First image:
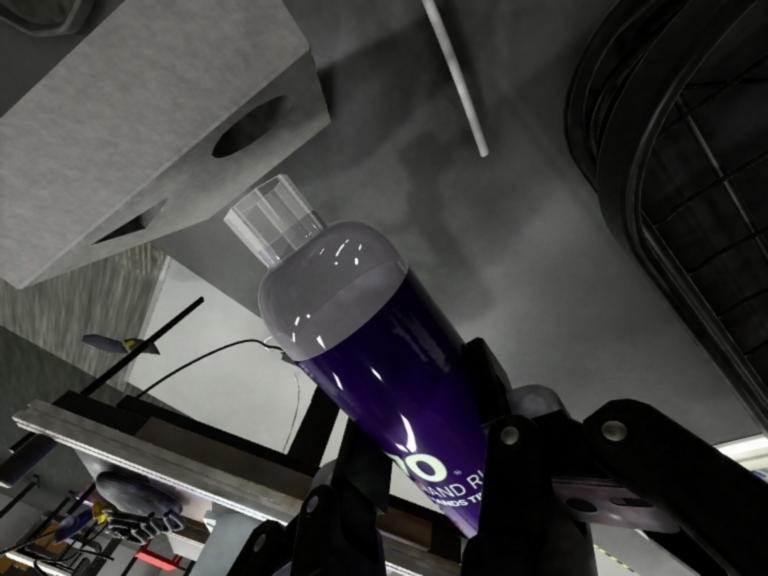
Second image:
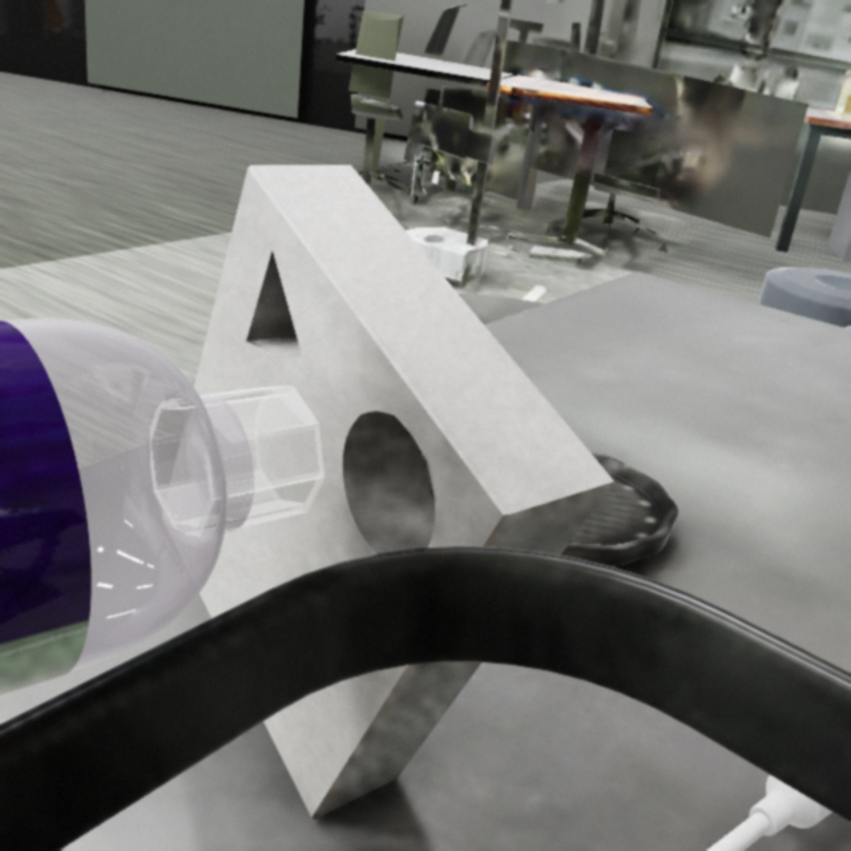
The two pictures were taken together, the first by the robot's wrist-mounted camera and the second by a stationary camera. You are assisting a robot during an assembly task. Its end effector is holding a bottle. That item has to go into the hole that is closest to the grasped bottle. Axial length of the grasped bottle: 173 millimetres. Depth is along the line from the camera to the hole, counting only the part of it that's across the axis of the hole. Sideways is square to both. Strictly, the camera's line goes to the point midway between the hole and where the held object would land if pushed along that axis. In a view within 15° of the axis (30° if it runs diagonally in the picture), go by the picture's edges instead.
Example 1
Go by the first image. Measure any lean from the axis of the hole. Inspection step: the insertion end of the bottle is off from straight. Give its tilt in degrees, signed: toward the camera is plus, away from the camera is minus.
-4°
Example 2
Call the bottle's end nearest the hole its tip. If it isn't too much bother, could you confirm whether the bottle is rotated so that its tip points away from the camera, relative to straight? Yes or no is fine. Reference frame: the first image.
Yes
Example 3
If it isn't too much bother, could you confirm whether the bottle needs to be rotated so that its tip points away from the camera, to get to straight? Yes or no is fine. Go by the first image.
No
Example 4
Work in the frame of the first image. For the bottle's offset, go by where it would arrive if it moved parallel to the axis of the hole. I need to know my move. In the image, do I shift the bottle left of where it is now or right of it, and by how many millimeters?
Right of it, 11.3 mm
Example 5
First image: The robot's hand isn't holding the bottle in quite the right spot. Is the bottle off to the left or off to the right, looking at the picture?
It's off to the left.
